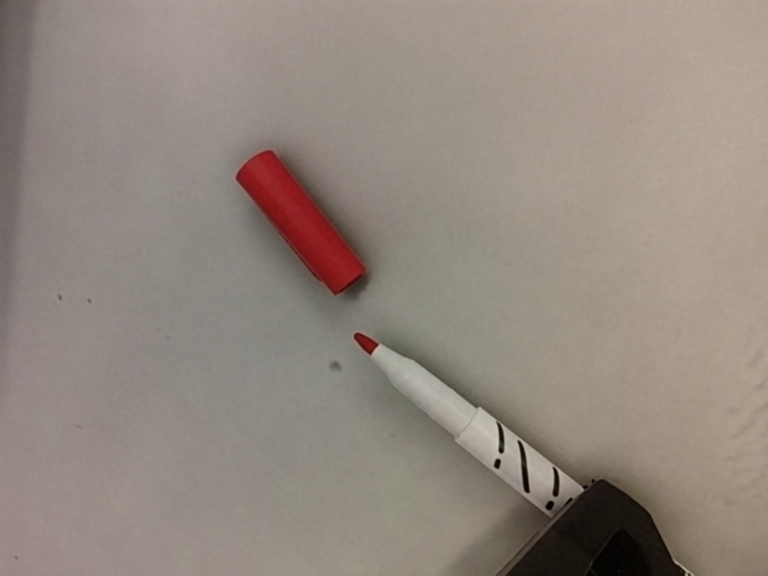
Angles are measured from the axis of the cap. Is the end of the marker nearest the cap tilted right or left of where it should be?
left
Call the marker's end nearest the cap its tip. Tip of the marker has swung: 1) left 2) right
1
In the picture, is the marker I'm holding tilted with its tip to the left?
Yes
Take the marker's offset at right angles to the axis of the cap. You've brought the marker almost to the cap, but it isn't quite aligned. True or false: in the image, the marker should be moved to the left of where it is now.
False
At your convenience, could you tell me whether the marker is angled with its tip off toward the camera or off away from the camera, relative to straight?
Away
